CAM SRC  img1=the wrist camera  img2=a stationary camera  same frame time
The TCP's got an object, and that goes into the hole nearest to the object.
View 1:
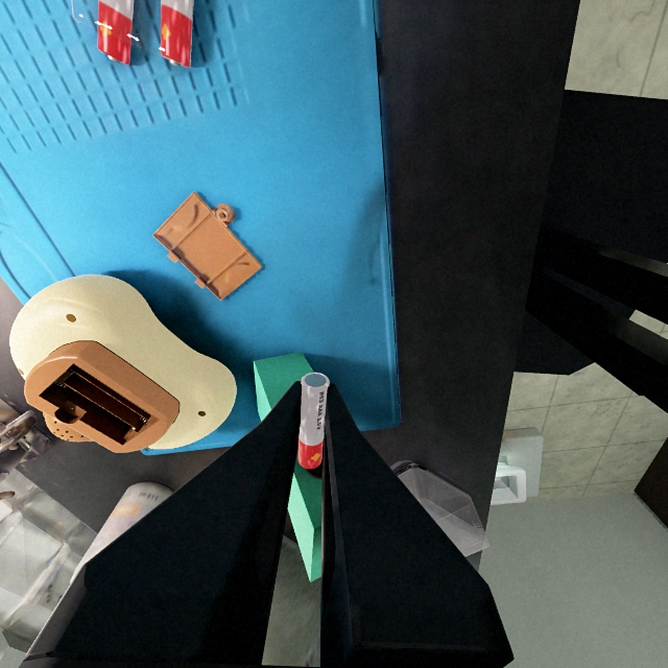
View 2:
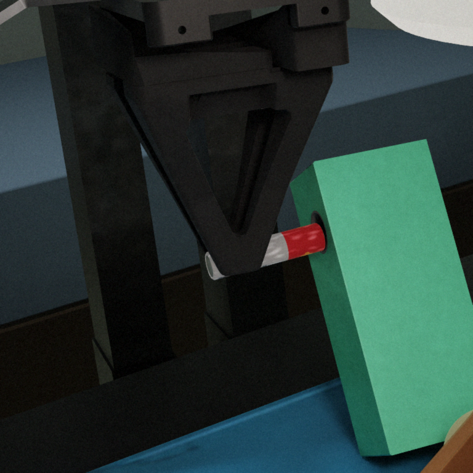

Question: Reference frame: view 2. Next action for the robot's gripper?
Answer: Tilt the object's tail end 3° up in the image, pivoting on its leading end. Shift the object 5 mm away from the camera. Then guide it straight in.
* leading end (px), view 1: (309, 460)
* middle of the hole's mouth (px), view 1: (322, 461)
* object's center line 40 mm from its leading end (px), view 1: (314, 388)
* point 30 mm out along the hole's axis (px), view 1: (326, 413)
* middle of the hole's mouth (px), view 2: (319, 232)
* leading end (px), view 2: (323, 235)
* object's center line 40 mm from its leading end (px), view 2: (219, 263)
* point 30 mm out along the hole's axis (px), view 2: (242, 248)
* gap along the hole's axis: 1 mm
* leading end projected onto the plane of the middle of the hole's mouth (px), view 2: (324, 235)
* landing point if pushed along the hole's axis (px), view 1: (309, 461)

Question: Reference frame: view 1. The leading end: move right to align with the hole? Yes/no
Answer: yes

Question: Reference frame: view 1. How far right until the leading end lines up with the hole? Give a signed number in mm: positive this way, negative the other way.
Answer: +5
